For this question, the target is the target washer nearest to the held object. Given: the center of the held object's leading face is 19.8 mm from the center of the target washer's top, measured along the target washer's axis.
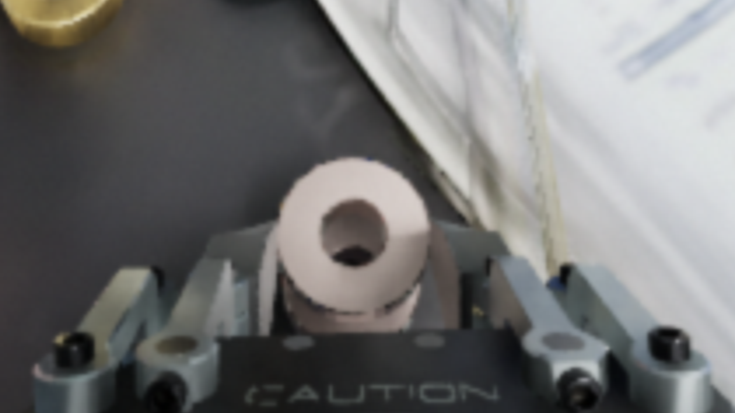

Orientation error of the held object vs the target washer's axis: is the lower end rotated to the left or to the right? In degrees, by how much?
right, 1 deg
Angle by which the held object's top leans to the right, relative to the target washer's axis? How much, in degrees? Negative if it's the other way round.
-1
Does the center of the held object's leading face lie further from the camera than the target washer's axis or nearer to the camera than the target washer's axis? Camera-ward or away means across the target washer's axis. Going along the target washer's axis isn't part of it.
further
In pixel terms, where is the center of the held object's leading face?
(352, 244)
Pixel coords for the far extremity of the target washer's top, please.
(359, 208)
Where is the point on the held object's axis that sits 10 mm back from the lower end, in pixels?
(353, 235)
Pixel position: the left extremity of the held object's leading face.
(279, 234)
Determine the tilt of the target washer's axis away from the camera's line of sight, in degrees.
15 deg
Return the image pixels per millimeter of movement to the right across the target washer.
3.5
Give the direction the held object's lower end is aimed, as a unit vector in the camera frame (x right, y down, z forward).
[0.02, 0.49, 0.87]
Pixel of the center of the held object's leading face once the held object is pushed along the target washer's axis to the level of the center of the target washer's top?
(350, 265)
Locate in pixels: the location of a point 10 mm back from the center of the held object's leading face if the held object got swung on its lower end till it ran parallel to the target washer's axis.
(354, 232)
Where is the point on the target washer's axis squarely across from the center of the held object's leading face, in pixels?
(354, 256)
